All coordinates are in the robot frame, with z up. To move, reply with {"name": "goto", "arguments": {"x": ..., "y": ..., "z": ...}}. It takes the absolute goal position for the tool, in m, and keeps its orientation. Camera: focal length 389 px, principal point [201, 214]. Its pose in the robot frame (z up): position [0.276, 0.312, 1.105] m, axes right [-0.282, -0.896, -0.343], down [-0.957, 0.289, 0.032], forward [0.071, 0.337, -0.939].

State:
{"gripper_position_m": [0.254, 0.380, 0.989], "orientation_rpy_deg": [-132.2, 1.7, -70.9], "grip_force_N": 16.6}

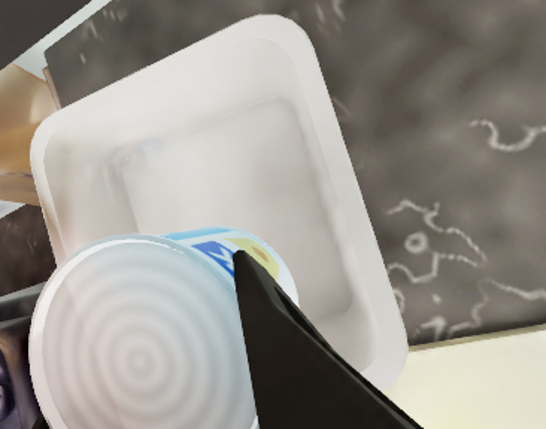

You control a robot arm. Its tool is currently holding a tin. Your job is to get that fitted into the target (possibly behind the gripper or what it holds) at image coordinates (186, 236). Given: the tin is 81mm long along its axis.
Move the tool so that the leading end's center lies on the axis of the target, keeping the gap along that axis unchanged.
{"name": "goto", "arguments": {"x": 0.288, "y": 0.387, "z": 0.989}}
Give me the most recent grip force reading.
16.6 N
